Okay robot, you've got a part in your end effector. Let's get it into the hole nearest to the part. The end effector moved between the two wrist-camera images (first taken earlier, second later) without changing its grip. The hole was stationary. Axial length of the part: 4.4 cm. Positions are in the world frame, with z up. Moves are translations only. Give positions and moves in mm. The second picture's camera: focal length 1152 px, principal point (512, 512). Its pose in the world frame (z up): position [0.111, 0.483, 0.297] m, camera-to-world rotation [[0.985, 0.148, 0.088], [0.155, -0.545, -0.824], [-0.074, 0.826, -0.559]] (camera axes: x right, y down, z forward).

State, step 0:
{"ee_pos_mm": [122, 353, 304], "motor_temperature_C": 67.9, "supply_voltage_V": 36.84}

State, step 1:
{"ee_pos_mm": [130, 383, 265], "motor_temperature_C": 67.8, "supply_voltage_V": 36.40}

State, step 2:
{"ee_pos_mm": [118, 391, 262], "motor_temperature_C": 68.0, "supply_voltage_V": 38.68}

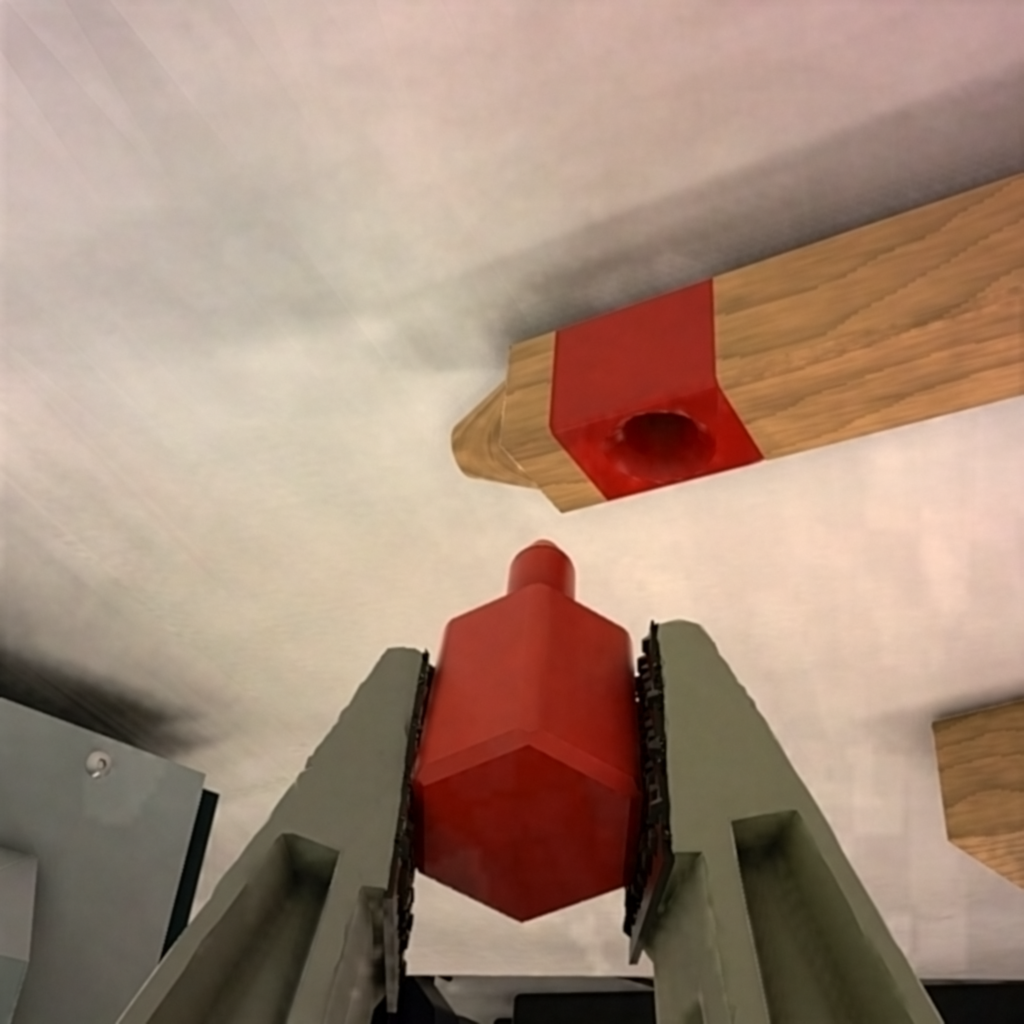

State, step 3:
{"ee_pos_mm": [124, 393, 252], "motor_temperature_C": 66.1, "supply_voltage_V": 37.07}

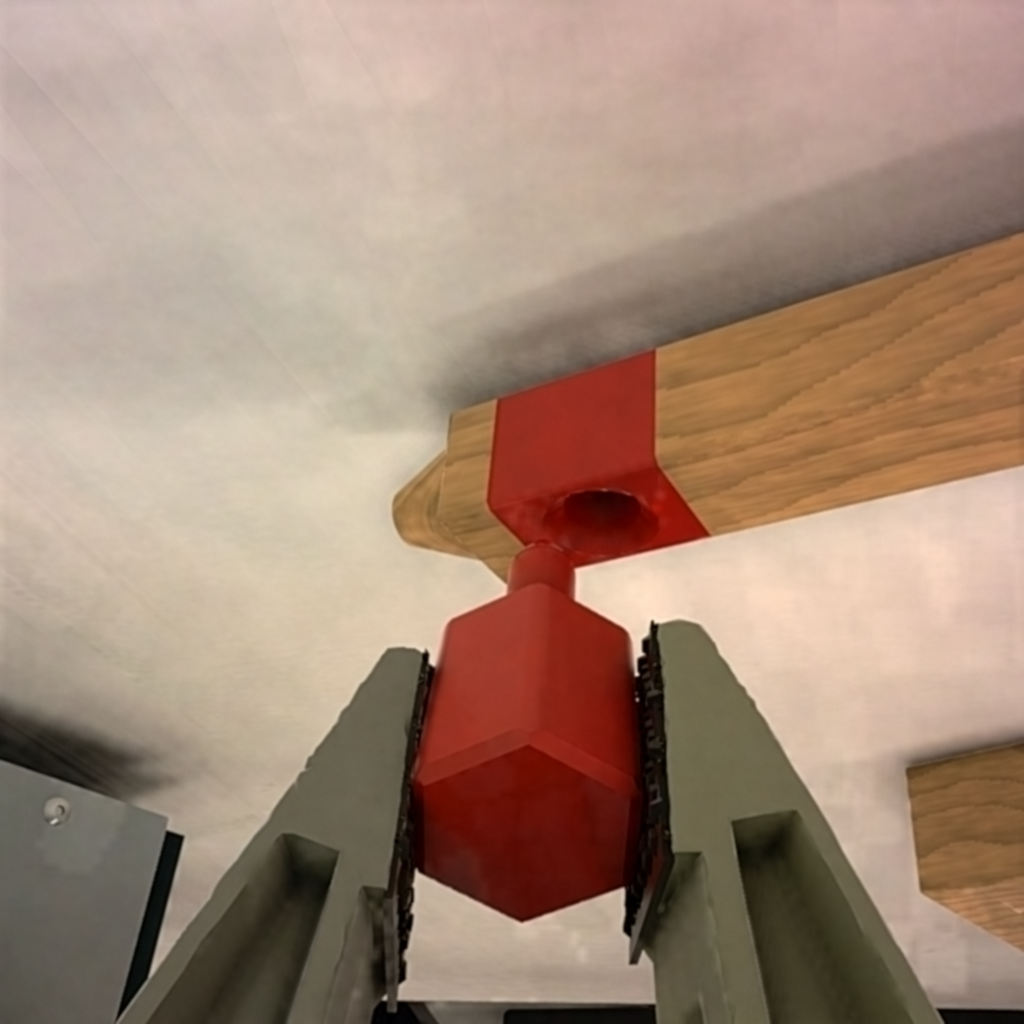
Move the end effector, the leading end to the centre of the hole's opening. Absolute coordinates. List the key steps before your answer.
Now at [124, 393, 252]
Move by [6, 2, -4]
x: 124 + 6 = 130
y: 393 + 2 = 395
z: 252 - 4 = 248
Answer: [130, 395, 248]

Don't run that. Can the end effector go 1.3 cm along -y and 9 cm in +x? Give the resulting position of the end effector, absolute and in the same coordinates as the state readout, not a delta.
[214, 380, 252]

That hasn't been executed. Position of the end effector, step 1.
[130, 383, 265]

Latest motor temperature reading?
66.1 C
